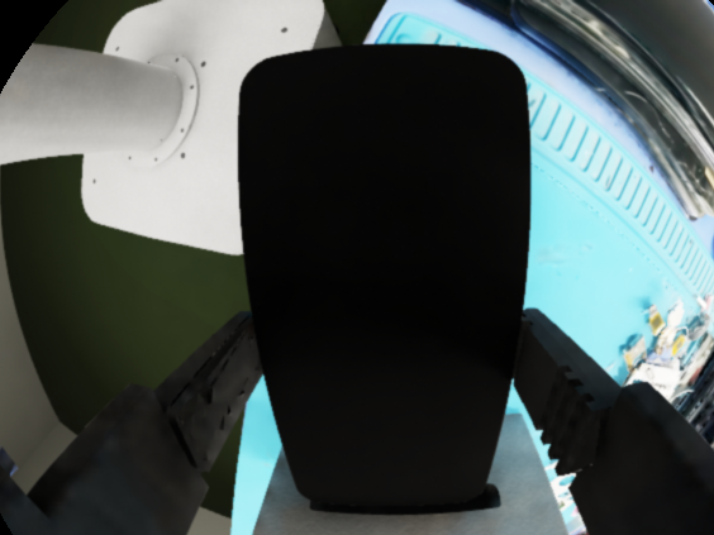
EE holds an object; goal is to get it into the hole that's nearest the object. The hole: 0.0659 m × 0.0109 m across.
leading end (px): (390, 500)
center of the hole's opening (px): (405, 501)
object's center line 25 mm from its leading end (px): (389, 452)
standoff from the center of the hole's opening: 1.6 mm
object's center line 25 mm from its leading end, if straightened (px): (388, 459)
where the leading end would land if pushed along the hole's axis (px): (391, 502)
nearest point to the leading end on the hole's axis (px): (405, 499)
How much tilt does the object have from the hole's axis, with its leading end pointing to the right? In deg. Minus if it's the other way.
-1
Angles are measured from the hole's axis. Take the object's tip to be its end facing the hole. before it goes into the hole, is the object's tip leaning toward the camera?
yes
